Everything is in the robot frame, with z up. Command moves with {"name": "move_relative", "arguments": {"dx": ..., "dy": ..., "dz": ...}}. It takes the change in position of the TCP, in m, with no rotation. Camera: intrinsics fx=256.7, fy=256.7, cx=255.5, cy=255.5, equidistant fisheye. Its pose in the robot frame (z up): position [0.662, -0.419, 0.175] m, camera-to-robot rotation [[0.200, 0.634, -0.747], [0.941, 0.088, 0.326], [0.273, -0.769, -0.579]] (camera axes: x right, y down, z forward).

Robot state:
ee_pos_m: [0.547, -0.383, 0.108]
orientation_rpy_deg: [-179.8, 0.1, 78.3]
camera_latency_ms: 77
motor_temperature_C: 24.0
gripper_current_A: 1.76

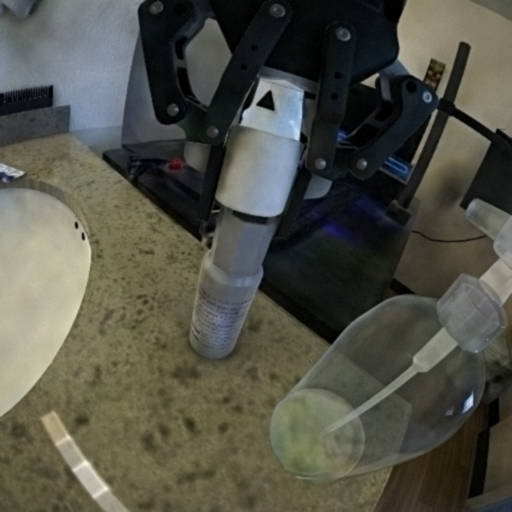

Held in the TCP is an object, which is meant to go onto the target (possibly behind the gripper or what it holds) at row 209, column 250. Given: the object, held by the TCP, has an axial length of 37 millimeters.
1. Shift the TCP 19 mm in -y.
{"name": "move_relative", "arguments": {"dx": 0.000, "dy": -0.019, "dz": 0.000}}
